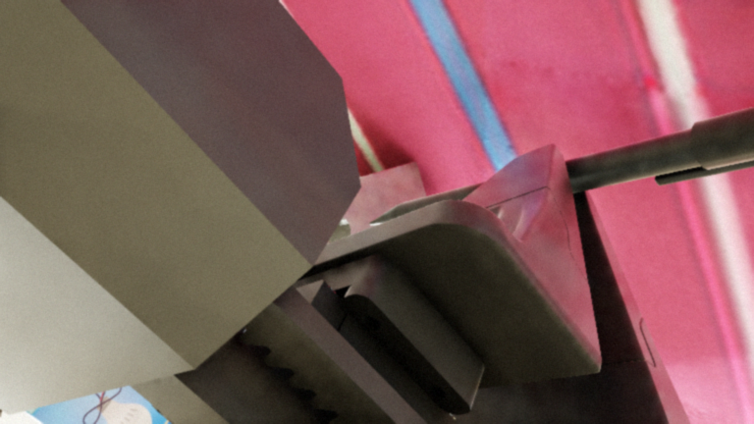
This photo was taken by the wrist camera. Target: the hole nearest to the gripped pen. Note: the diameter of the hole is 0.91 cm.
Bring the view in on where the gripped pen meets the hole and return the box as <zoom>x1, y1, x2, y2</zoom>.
<zoom>290, 180, 410, 300</zoom>
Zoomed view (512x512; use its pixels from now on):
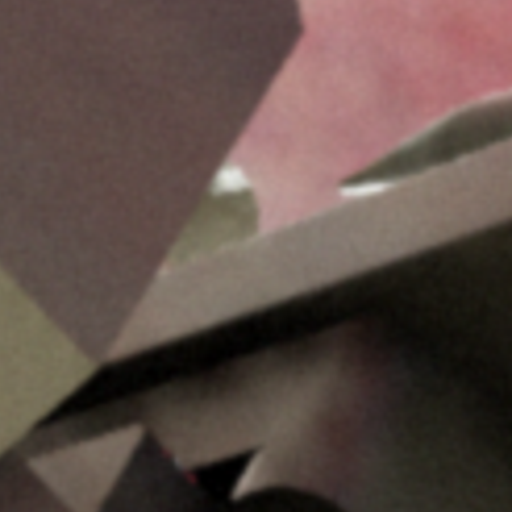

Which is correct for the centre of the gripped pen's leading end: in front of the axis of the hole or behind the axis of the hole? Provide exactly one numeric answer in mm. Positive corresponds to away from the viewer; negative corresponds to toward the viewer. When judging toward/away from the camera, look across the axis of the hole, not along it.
+3.4

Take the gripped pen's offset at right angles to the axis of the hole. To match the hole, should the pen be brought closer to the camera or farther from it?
Closer

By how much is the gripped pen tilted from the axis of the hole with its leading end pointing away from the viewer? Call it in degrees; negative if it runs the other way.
-6.4
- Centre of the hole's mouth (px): (205, 215)
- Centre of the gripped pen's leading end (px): (342, 187)
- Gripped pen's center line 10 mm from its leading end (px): (434, 166)
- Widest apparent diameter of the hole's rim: 127 px
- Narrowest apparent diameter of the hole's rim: 108 px
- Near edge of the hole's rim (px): (150, 226)
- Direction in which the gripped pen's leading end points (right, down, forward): [-0.62, 0.16, 0.77]
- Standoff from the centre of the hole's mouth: 13.4 mm
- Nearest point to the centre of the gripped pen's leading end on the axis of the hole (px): (301, 195)
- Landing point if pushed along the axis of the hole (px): (244, 208)
